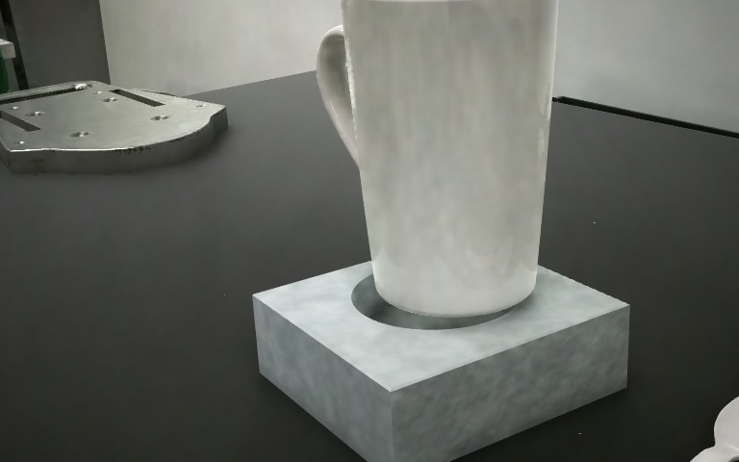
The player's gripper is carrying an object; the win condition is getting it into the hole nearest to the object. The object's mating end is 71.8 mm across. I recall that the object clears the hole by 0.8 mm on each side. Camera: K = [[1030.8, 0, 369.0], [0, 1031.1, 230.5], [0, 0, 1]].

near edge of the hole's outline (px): (436, 329)
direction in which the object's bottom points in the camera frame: [0.05, 0.93, 0.36]
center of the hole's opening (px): (435, 292)
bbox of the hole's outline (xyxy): [351, 260, 521, 329]
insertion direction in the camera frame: [0.05, 0.94, 0.34]
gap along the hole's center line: 3.1 mm
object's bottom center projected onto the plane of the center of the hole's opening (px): (455, 290)
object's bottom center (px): (454, 283)
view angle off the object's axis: 66.0 degrees
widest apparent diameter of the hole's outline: 170 px
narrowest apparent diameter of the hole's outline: 68 px

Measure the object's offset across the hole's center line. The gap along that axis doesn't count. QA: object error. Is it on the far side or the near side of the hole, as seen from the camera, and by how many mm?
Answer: Far side, 1.8 mm

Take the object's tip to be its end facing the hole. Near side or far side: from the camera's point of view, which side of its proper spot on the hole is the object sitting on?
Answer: Far side

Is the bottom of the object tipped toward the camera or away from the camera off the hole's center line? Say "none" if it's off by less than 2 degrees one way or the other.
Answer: none

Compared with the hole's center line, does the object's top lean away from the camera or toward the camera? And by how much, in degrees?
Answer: toward, 0.7 degrees
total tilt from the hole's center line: 0.7 degrees
